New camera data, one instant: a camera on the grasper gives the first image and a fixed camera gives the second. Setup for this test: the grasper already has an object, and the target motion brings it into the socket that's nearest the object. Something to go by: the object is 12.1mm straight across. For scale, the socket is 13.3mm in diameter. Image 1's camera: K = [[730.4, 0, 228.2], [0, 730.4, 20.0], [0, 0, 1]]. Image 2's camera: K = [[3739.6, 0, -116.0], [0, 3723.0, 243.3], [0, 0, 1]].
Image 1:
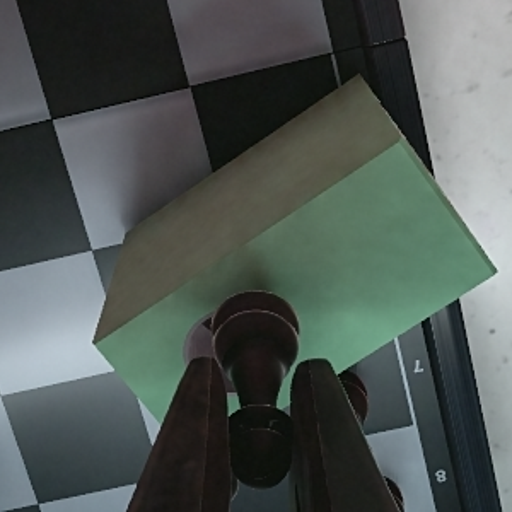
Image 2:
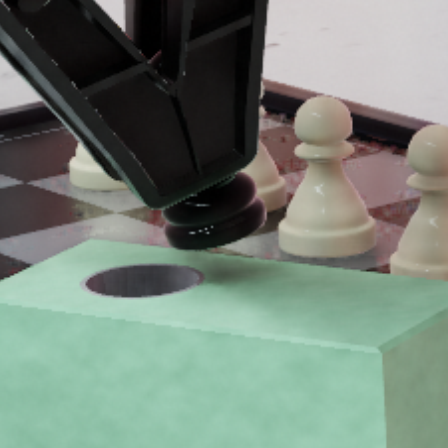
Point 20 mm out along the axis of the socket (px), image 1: (232, 456)
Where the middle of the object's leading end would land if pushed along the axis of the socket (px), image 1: (253, 300)
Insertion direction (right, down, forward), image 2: [0.08, 0.96, 0.27]
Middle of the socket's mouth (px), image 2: (142, 280)
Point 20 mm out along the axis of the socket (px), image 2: (131, 117)
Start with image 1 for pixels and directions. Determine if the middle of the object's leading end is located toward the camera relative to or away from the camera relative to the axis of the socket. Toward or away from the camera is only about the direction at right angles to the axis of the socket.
Toward
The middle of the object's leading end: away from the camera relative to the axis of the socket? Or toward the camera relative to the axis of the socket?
Toward
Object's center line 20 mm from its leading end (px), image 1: (260, 457)
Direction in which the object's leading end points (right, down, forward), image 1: [0.00, -0.39, 0.92]
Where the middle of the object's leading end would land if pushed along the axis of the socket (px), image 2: (220, 276)
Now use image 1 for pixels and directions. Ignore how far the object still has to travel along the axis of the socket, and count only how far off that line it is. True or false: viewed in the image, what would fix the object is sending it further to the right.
False
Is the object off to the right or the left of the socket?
It's off to the right.
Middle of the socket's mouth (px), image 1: (232, 353)
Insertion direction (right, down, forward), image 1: [0.00, -0.18, 0.98]
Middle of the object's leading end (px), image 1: (255, 322)
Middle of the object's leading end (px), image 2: (217, 230)
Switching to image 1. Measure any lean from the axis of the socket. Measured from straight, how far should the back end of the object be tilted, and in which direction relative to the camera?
12.5°, toward the camera
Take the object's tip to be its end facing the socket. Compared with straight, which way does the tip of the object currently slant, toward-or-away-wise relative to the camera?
Toward the camera
